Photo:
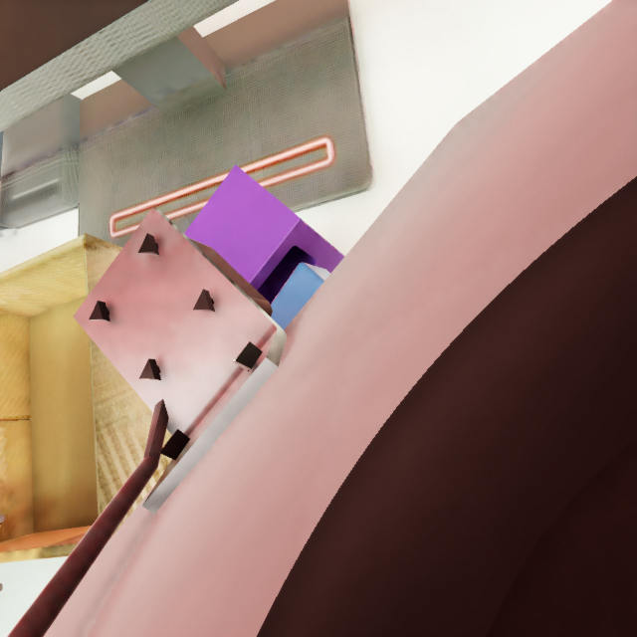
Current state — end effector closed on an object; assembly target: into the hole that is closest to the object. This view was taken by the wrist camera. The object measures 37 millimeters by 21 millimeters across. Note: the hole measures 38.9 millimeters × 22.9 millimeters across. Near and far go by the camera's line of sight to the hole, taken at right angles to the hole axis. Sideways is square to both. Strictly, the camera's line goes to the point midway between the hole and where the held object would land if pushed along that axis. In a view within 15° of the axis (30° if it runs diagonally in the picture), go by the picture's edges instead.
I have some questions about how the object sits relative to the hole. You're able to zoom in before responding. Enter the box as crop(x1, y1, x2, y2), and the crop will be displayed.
crop(190, 200, 350, 360)
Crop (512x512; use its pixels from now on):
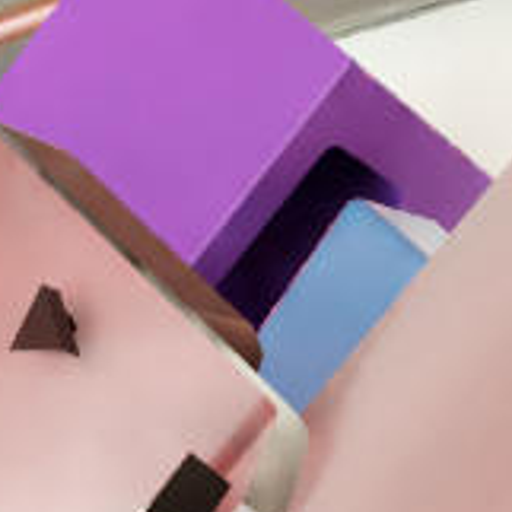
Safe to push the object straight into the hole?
No. Turn the object 8° clockwise, as seen from its back end. Then guide it straight in.
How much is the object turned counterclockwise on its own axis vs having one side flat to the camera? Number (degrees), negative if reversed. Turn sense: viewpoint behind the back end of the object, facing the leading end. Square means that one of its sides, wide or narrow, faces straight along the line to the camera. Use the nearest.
18
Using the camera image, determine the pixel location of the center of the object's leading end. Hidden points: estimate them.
(305, 316)
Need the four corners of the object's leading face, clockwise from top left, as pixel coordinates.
(343, 190), (421, 215), (272, 424), (184, 421)
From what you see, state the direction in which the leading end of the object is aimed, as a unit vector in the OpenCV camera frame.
[-0.67, -0.63, 0.40]
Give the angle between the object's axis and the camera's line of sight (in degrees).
62°
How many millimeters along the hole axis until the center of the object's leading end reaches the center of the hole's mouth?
5.8 mm
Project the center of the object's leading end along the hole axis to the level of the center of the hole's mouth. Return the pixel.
(276, 288)
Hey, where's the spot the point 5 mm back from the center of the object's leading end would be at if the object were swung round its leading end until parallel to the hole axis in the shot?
(330, 340)
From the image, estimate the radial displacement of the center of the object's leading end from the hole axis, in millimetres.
0.3 mm
